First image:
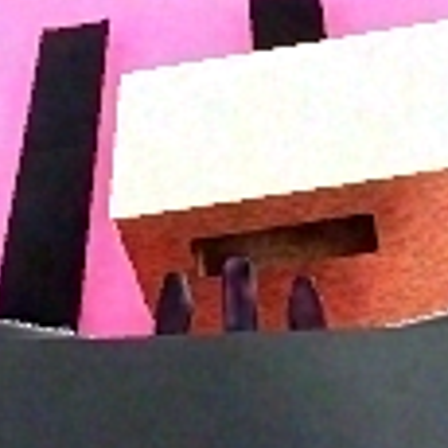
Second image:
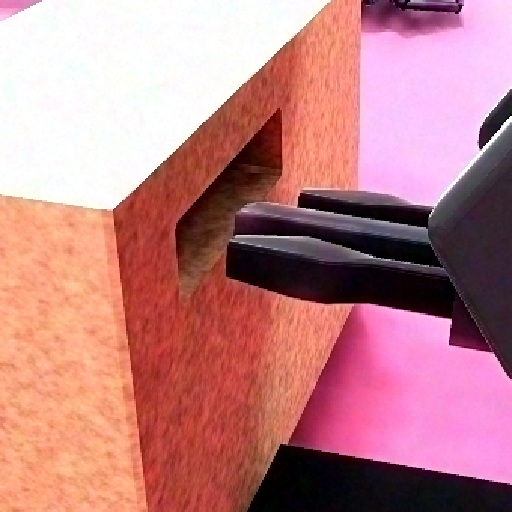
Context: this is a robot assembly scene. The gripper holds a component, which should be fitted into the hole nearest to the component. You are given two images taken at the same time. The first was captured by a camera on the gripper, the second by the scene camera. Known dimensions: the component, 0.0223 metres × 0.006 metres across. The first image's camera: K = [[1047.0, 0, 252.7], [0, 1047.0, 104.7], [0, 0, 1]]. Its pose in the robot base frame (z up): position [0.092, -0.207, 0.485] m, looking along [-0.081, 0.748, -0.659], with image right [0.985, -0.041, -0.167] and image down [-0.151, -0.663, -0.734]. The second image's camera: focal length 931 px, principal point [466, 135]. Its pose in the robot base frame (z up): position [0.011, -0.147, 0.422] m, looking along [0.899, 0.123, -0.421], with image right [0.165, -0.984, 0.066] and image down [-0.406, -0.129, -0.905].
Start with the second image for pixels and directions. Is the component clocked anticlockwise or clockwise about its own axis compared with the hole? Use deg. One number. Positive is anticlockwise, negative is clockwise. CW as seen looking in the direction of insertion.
-15

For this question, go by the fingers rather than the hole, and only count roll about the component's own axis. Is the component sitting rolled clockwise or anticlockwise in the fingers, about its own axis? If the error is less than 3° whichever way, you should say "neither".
clockwise

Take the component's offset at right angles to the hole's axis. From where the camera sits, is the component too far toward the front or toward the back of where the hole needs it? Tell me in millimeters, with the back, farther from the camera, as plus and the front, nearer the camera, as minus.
-5.7 mm

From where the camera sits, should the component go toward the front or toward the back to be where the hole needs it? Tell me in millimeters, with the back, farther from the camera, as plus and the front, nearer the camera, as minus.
+5.7 mm

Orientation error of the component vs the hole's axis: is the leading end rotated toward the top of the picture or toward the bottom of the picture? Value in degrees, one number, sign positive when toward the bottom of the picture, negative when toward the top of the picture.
-1

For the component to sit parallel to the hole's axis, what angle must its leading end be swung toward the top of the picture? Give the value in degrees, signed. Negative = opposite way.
-1
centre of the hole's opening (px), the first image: [284, 246]
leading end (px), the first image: [238, 264]
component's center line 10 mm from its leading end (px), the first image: [240, 329]
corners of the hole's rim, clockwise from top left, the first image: [187, 240], [373, 212], [379, 251], [200, 278]
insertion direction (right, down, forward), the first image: [-0.04, -0.66, 0.75]
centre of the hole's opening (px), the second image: [236, 196]
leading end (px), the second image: [241, 223]
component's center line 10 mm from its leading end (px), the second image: [354, 241]
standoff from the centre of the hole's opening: 2.9 mm
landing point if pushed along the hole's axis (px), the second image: [208, 218]
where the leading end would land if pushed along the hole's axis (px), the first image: [237, 247]

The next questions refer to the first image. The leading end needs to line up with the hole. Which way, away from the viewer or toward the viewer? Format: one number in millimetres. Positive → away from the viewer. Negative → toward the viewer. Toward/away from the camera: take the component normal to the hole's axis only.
0.3

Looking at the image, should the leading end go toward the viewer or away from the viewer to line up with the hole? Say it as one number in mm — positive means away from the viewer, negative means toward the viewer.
0.3

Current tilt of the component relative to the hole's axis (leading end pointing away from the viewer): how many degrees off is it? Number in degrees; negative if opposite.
-1
